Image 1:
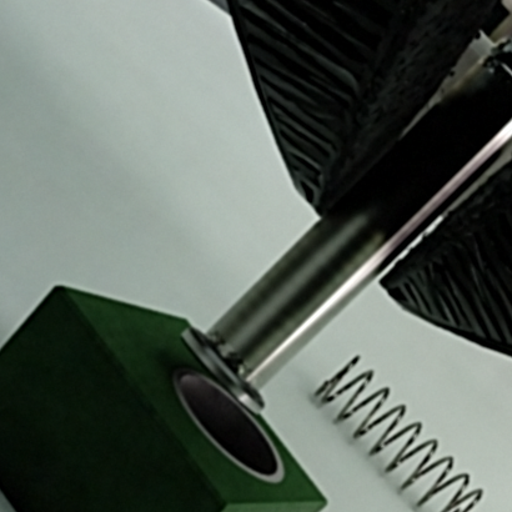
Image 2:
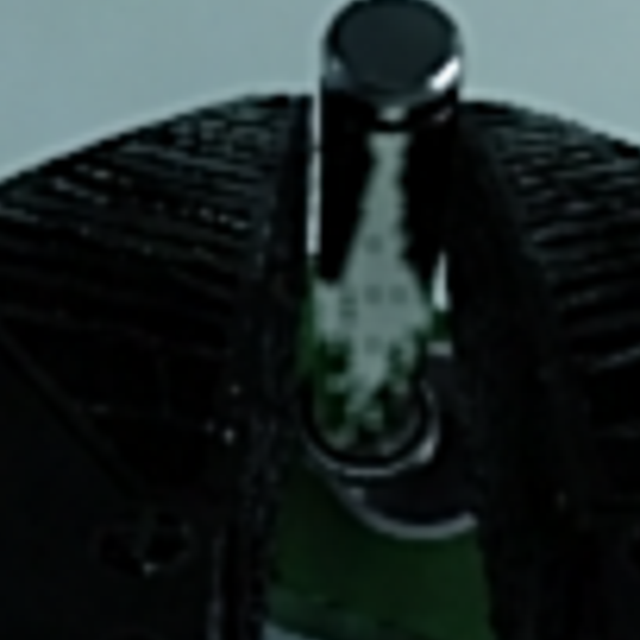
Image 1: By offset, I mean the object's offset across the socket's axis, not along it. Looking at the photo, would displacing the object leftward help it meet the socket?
No

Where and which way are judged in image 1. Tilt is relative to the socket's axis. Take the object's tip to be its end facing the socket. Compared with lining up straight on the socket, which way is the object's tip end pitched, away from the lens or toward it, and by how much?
Toward the lens, 12°

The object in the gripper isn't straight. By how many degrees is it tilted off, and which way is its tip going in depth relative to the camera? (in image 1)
12°, tip toward the camera
